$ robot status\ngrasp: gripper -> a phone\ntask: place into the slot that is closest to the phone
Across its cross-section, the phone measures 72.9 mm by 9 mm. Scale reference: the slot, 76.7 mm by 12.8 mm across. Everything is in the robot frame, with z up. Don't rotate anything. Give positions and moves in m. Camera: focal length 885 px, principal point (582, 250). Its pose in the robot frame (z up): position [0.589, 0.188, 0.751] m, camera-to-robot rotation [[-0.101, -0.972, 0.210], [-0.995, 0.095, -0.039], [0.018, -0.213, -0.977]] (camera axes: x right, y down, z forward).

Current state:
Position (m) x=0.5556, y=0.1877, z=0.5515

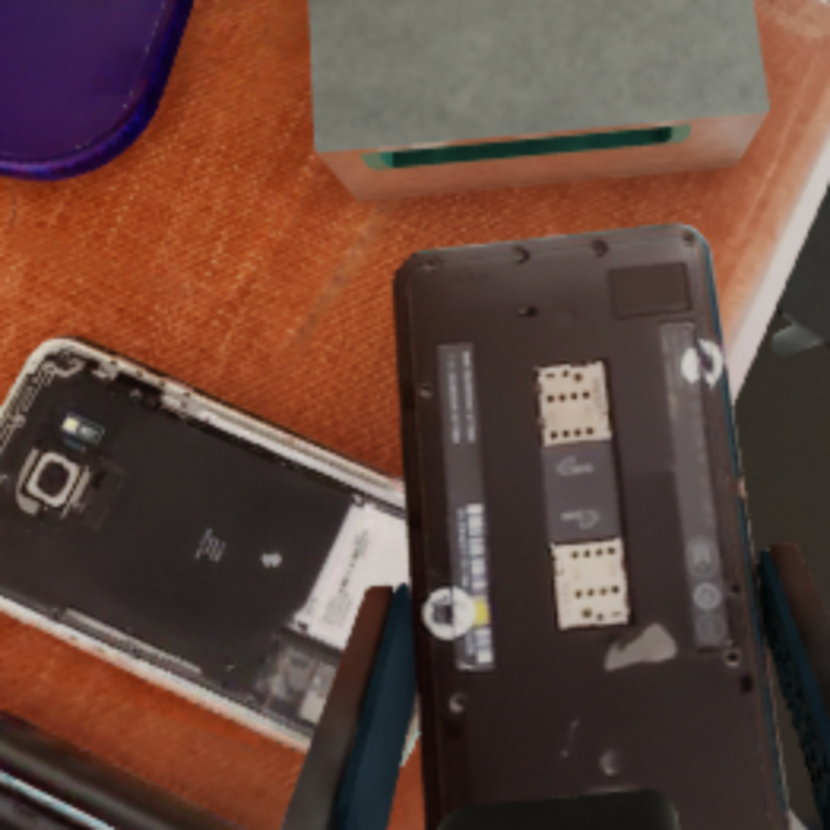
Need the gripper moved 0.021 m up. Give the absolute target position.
x=0.5556, y=0.1877, z=0.5725
